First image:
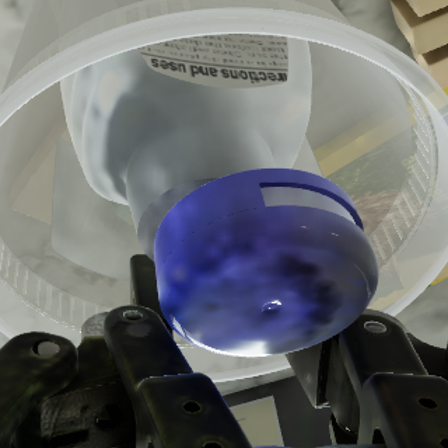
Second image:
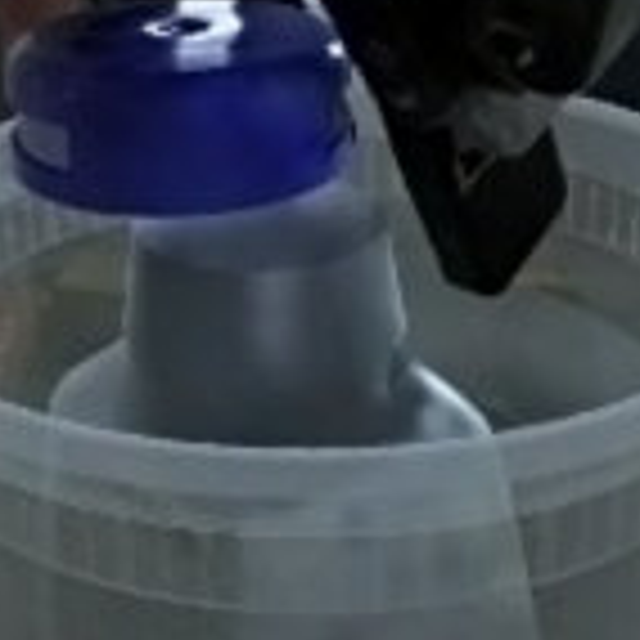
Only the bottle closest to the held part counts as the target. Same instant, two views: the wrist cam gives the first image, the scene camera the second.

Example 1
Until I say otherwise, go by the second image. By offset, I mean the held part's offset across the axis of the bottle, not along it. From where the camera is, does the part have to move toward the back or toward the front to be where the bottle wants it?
front
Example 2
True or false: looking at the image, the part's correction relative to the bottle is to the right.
True
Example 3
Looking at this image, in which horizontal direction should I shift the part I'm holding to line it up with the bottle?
To the right.
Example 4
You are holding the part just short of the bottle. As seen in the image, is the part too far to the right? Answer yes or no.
No
